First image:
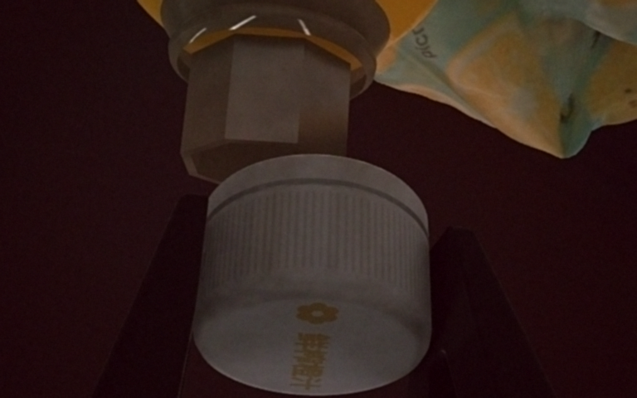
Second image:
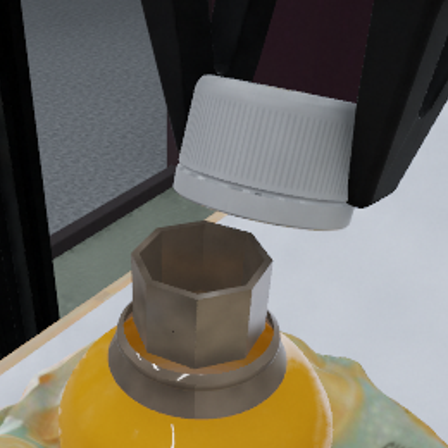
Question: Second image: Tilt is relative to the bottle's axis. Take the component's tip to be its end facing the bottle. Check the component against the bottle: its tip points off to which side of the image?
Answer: Left
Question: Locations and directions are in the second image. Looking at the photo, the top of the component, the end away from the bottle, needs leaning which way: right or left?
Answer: left
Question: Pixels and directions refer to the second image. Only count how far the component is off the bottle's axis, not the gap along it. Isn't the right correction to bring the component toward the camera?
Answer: Yes
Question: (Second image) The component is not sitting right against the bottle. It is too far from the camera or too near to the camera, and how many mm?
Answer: Too far from the camera, by 3 mm.
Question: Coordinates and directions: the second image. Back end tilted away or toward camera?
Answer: away
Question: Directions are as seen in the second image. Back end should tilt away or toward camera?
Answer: toward
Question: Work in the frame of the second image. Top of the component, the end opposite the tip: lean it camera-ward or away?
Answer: Camera-ward
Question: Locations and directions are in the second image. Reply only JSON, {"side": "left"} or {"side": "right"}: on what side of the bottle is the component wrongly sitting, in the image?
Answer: {"side": "right"}
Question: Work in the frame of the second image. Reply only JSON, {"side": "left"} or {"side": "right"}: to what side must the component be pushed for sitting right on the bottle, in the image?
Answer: {"side": "left"}
